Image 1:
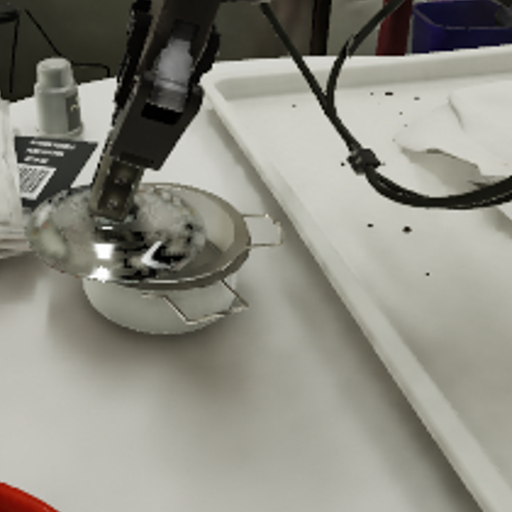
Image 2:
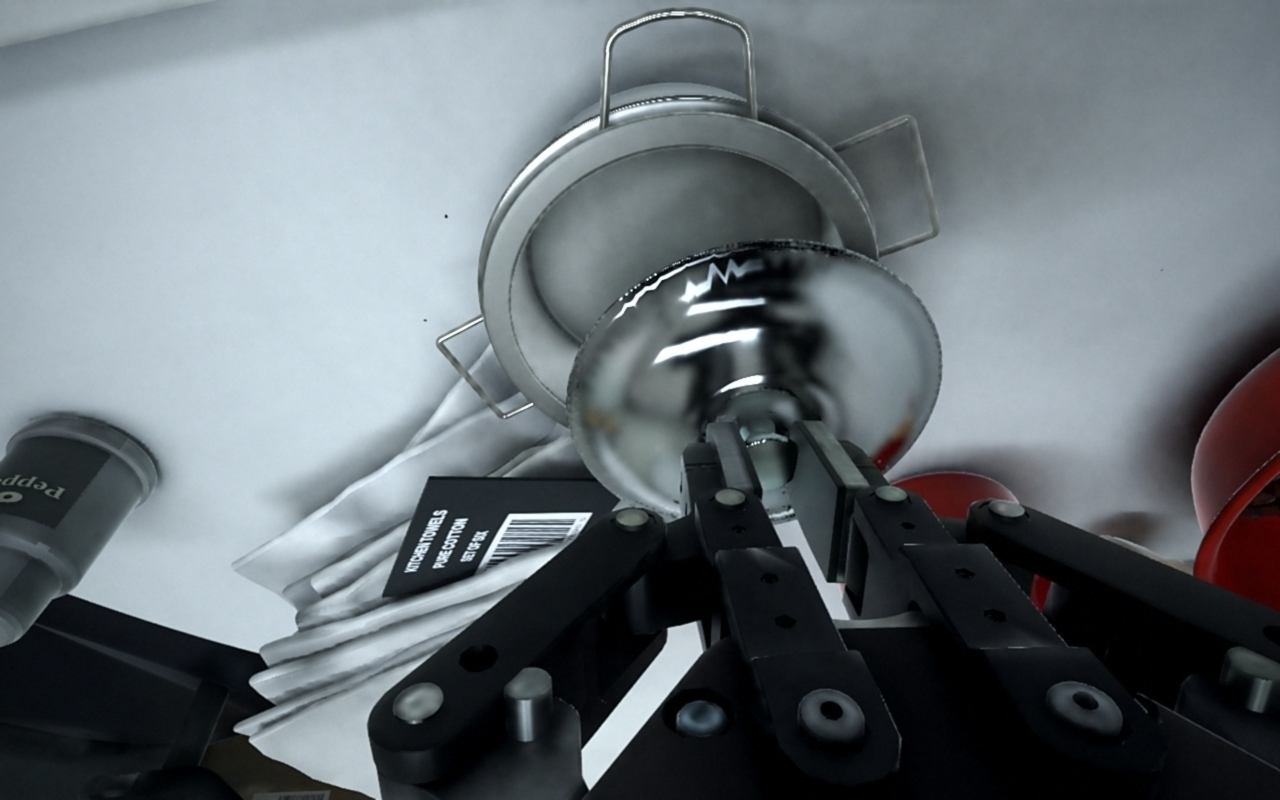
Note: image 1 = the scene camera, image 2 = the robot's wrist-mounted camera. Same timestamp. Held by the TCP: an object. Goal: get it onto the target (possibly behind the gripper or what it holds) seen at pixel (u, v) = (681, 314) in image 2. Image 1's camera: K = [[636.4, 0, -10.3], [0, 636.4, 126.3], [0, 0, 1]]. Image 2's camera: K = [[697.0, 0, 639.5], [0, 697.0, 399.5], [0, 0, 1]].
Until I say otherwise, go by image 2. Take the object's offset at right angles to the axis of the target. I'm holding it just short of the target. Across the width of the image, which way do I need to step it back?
To the left.
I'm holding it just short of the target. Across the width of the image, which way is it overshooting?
To the right.
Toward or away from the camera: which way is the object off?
Away from the camera
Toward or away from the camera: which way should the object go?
Toward the camera
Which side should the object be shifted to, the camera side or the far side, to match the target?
The camera side, 26 mm.
